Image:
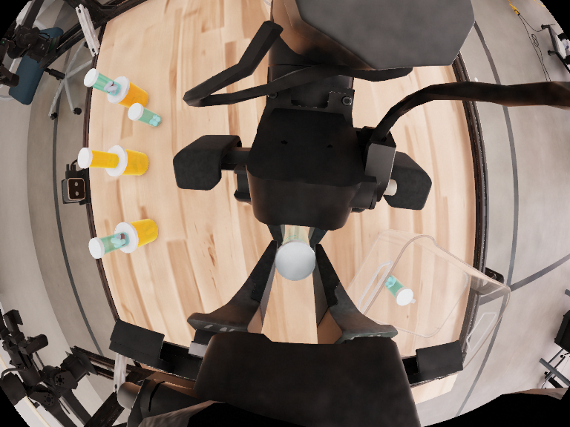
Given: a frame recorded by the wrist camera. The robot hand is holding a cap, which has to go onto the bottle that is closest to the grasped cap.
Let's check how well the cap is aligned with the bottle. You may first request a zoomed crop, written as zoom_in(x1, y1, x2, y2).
zoom_in(230, 220, 330, 320)
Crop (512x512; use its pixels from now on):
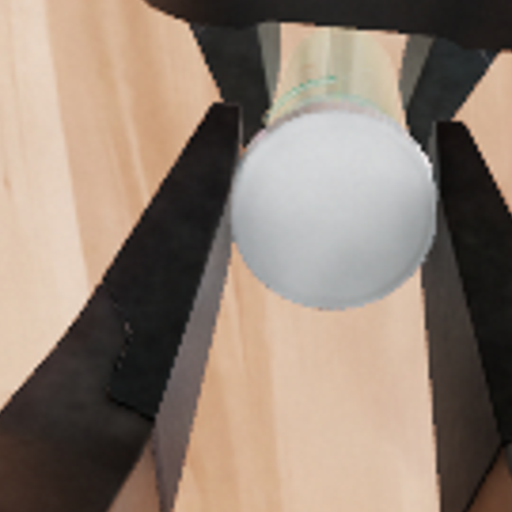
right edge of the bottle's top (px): (414, 169)
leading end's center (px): (333, 199)
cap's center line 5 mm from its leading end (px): (333, 210)
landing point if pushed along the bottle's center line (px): (333, 159)
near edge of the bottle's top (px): (335, 92)
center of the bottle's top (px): (335, 169)
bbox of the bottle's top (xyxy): [258, 94, 413, 242]

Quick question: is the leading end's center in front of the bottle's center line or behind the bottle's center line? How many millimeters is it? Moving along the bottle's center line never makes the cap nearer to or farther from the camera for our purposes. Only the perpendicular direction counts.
1.6 mm in front
